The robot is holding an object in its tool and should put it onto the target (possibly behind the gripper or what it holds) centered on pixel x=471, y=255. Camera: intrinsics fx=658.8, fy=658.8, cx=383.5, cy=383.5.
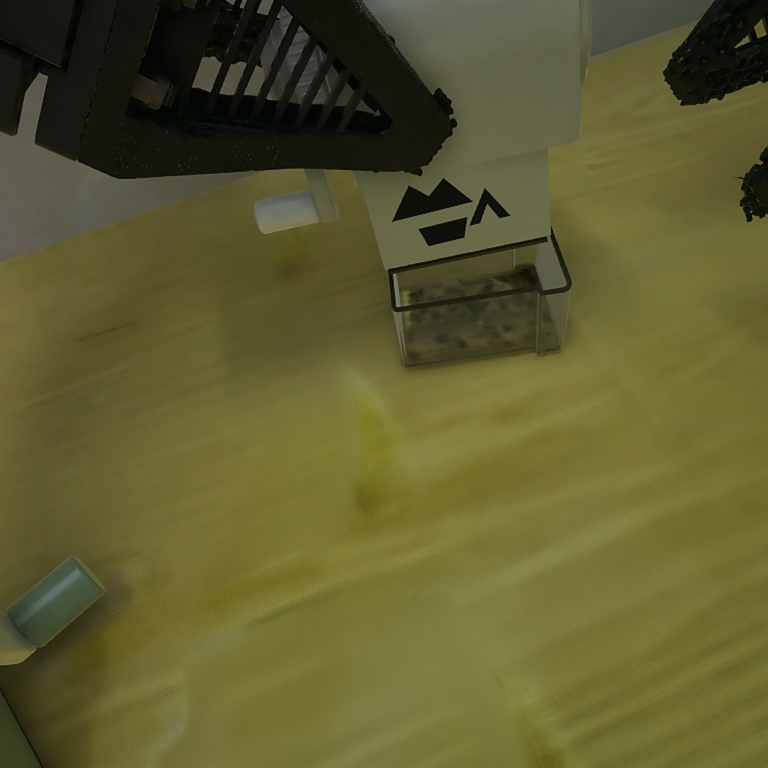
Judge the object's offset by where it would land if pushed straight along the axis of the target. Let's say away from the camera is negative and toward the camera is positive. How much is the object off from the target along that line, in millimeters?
-3 mm
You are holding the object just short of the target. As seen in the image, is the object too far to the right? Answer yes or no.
No
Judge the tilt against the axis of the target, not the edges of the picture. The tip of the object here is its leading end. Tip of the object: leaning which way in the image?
Right
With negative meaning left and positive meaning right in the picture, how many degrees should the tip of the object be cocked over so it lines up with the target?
-3°
